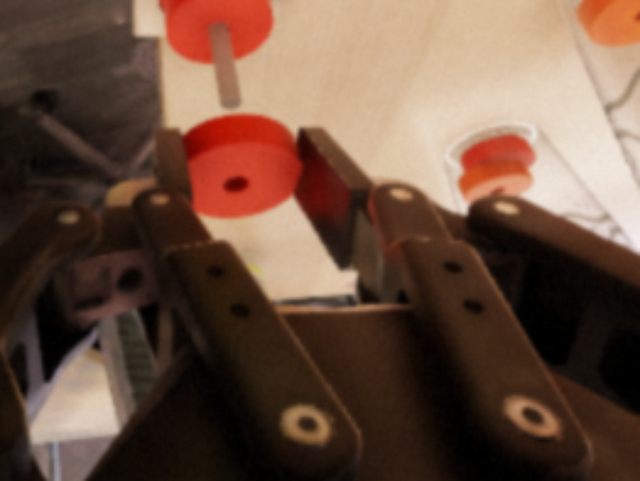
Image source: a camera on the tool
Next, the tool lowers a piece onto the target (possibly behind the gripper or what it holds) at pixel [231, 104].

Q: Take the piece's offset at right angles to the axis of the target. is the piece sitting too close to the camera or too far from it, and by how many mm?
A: too far from the camera, 2 mm
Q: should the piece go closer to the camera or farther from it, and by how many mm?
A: closer to the camera, 2 mm
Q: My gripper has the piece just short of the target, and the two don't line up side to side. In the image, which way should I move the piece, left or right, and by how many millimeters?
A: Right, 2 mm
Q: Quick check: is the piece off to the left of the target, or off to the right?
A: It's off to the left.
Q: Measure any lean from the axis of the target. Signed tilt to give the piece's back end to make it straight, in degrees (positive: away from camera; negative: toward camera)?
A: +7°
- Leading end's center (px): (232,154)
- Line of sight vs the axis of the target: 55°
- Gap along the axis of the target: 0.016 m
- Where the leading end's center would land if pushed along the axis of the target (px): (224,109)
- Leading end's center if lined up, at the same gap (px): (239,149)
